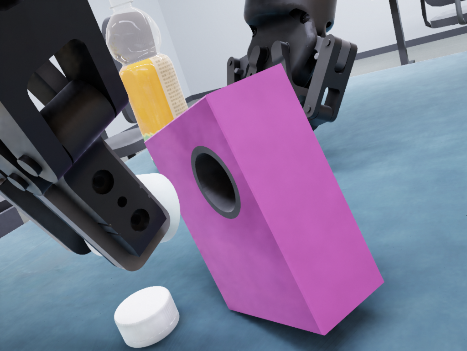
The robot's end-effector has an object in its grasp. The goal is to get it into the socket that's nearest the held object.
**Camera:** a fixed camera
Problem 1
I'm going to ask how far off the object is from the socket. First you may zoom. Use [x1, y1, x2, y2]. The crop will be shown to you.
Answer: [90, 120, 270, 300]
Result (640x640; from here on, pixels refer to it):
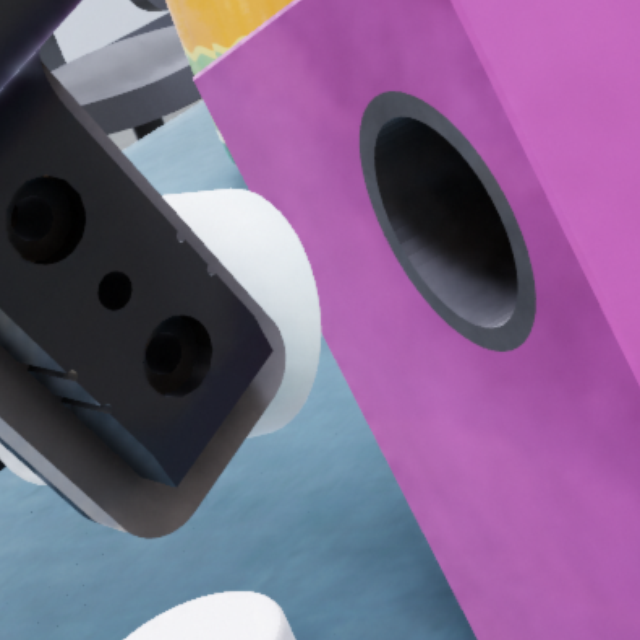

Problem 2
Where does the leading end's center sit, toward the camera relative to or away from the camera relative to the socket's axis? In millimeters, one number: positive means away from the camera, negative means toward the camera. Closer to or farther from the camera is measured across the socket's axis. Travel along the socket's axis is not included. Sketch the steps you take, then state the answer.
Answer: Leading end at [244, 311], socket at [443, 223]
Gap along the axis ≈ 25.4 mm
Pushed straight in, it lands at [441, 204]
Its miss has a component of 8.0 px toward the camera
Scale that way ≈ 3.96 px/mm
Offset = 8.0 / 3.96 = 2.0 mm
So: -2.0

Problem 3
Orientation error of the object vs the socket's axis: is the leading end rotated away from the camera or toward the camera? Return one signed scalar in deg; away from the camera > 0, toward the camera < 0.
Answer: +19

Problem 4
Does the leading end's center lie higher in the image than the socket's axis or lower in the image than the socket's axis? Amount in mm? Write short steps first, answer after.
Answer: Leading end at [244, 311], socket at [443, 223]
Gap along the axis ≈ 25.4 mm
Pushed straight in, it lands at [441, 204]
Its miss has a component of 18.1 px up in the image
Scale that way ≈ 9.1 px/mm
Offset = 18.1 / 9.1 = 2.0 mm
So: Higher, 2.0 mm

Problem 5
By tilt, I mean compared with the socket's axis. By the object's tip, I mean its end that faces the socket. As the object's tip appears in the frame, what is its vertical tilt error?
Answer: Tip tilted down
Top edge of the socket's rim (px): [387, 121]
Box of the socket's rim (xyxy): [374, 116, 517, 327]
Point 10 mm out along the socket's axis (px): [369, 264]
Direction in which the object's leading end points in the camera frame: [0.70, -0.08, 0.71]
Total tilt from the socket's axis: 24°
